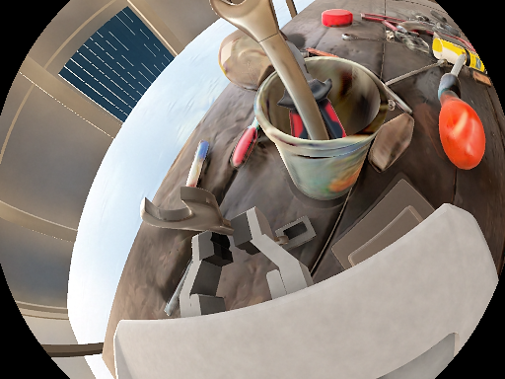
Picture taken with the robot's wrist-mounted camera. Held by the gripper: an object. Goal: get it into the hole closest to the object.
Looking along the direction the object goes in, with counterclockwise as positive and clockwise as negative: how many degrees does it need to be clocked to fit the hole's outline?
9°

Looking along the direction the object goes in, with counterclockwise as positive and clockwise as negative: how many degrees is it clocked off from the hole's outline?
-9°

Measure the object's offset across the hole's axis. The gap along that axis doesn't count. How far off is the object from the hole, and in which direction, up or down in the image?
12.0 mm down

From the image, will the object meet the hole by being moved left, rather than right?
No

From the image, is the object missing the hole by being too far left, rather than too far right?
Yes

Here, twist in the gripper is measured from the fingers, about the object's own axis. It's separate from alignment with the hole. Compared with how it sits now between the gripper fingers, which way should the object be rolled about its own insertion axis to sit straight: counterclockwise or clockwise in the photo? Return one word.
counterclockwise

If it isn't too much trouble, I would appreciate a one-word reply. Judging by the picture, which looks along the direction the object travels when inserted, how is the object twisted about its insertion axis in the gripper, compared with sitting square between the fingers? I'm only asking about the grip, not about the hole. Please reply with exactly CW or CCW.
CW
